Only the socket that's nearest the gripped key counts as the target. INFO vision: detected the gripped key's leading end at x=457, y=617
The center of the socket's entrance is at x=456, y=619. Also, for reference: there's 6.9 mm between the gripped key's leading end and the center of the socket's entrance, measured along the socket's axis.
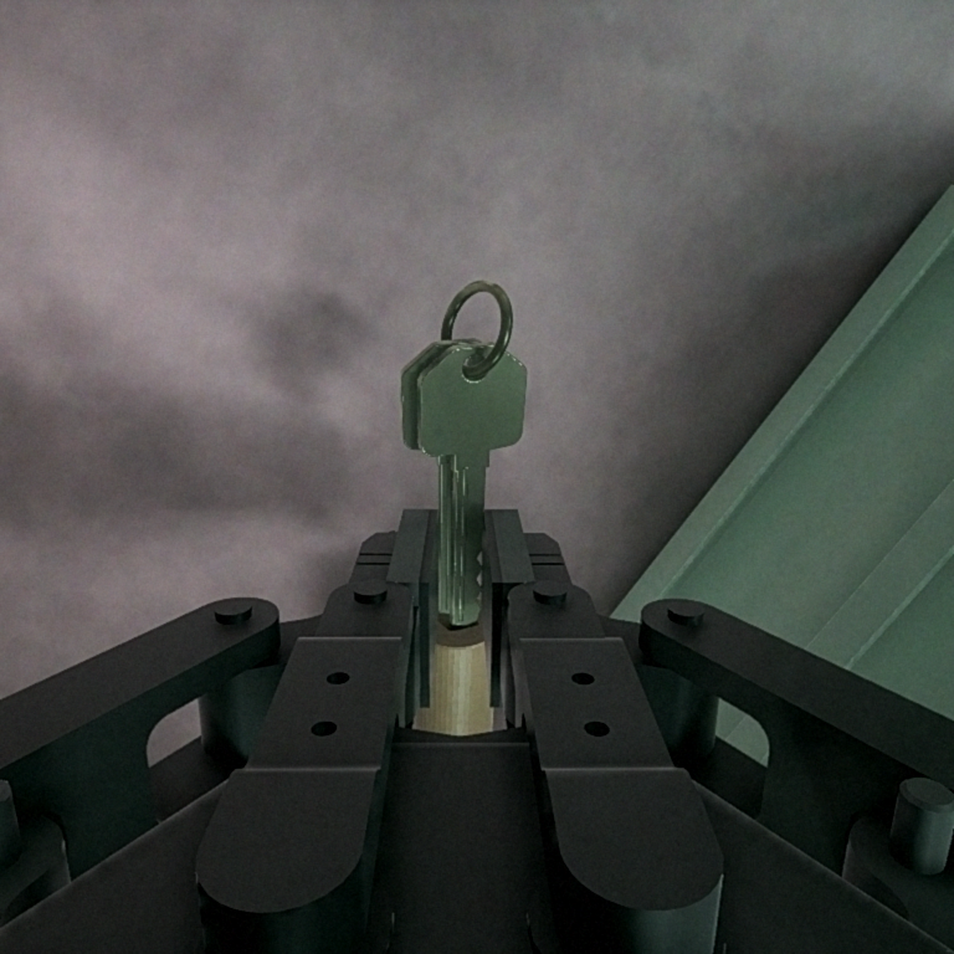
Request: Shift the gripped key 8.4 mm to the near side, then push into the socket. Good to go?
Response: No. That move goes the wrong way. Shift the gripped key 8.4 mm to the far side. Then guide it straight in.
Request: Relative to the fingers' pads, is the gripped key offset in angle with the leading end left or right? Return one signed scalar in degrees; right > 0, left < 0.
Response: -1
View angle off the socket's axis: 52°
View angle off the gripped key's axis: 52°
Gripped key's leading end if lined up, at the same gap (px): x=457, y=594
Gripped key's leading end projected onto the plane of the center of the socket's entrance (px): x=456, y=643
